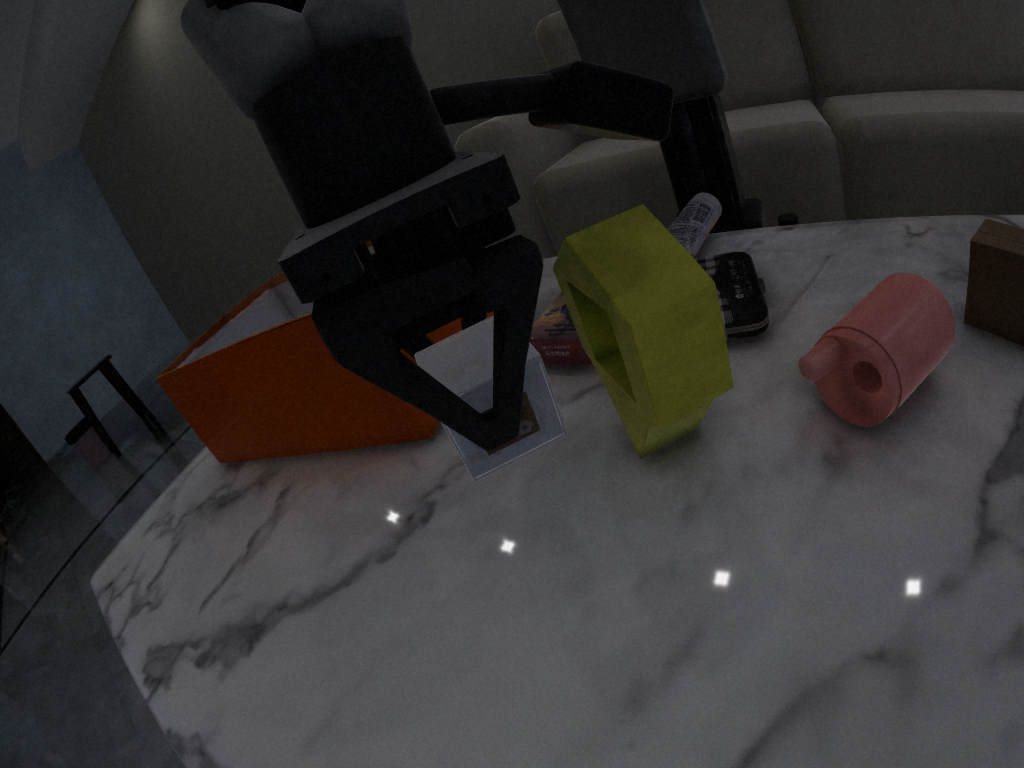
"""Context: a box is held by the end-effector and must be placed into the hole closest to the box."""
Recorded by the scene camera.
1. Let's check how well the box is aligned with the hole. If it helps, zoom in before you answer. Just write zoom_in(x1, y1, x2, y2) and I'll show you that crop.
zoom_in(420, 170, 720, 470)
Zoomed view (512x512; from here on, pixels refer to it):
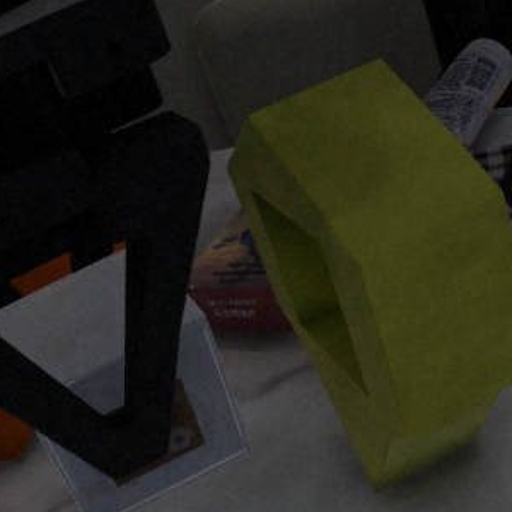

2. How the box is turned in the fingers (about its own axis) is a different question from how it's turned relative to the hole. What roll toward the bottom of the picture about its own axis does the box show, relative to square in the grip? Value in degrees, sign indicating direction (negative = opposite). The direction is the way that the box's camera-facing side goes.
4

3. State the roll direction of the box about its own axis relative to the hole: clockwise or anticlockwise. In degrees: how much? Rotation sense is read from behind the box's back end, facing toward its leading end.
6° clockwise

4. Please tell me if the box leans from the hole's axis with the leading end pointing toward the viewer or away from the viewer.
Away
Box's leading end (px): (197, 343)
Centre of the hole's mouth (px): (308, 288)
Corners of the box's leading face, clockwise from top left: (142, 238), (207, 315), (253, 453), (190, 364)
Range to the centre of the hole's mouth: 21.2 cm
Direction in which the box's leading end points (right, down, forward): [0.89, -0.44, 0.09]
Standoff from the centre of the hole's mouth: 31 mm
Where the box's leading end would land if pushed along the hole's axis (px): (308, 288)
